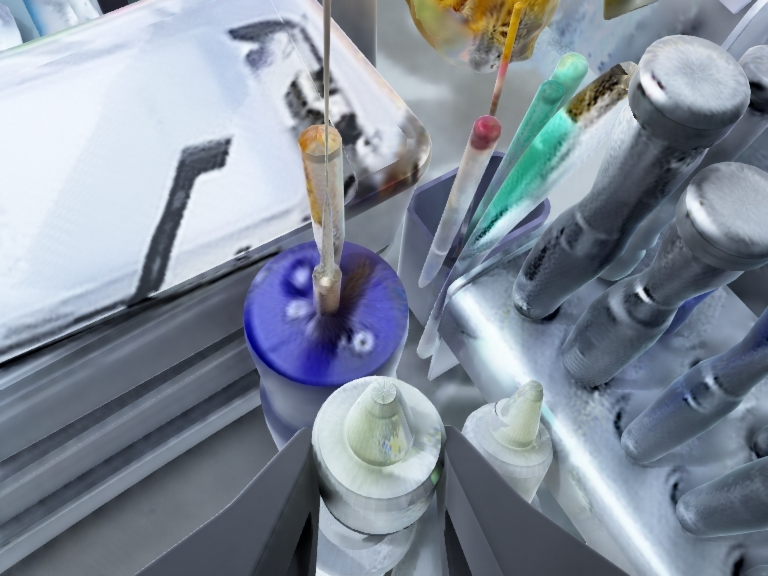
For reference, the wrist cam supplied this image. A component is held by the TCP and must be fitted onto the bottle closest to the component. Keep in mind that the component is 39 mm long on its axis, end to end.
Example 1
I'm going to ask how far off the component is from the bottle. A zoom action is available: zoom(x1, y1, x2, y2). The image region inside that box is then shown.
zoom(210, 296, 490, 576)
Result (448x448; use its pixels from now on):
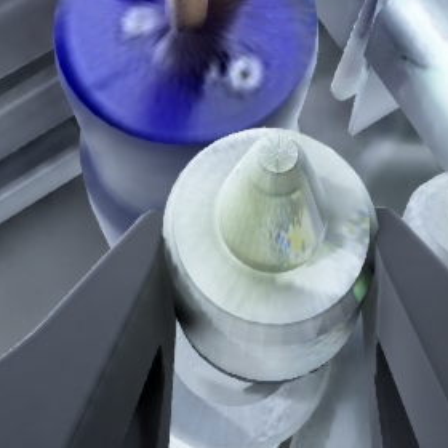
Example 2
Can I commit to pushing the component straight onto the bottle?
No. Tilt the component's tail end 7° toward the bottom of the picture, pivoting on its bottom. Move the component 3.7 mm to the left and 0.9 mm toward the top of the picture. Then guide it straight on.
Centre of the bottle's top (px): [234, 315]
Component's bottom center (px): [265, 285]
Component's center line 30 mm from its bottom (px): [267, 188]
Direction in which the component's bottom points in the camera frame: [-0.02, 0.55, 0.83]
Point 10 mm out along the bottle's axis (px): [234, 304]
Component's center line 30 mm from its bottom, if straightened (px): [273, 229]
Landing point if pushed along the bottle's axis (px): [259, 322]
